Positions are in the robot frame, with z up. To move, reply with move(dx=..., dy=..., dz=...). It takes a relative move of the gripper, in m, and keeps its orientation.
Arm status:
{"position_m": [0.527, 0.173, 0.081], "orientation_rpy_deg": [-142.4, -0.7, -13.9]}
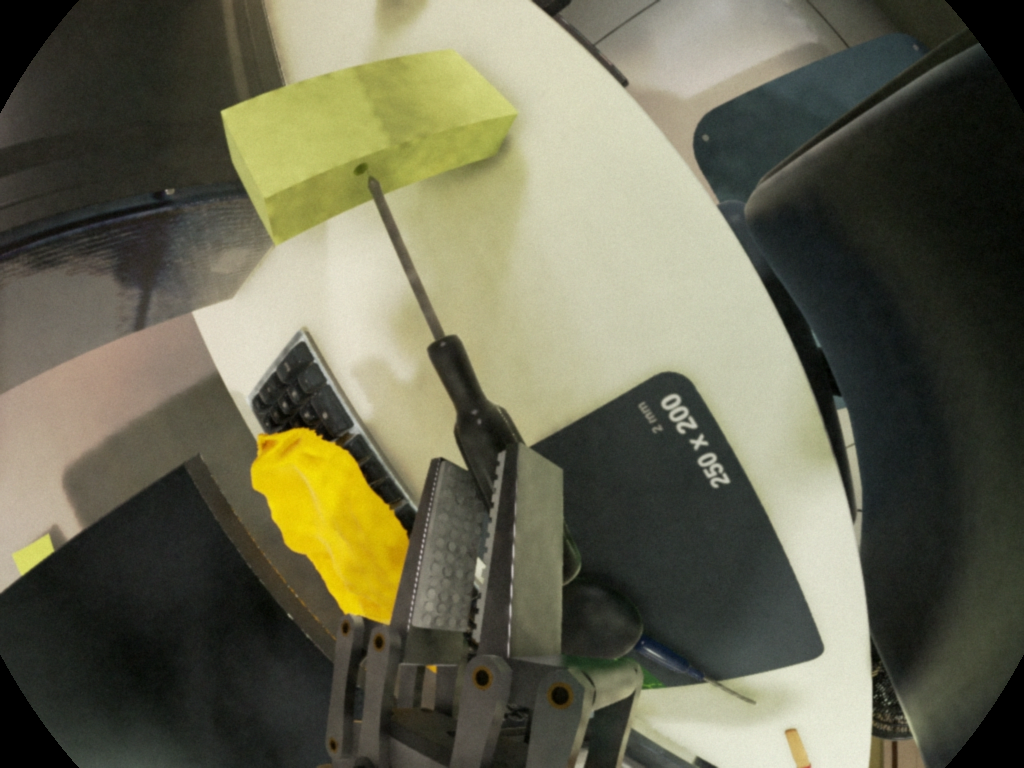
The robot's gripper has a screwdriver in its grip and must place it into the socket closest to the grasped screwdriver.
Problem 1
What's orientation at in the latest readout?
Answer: [-142.4, -0.7, -13.9]
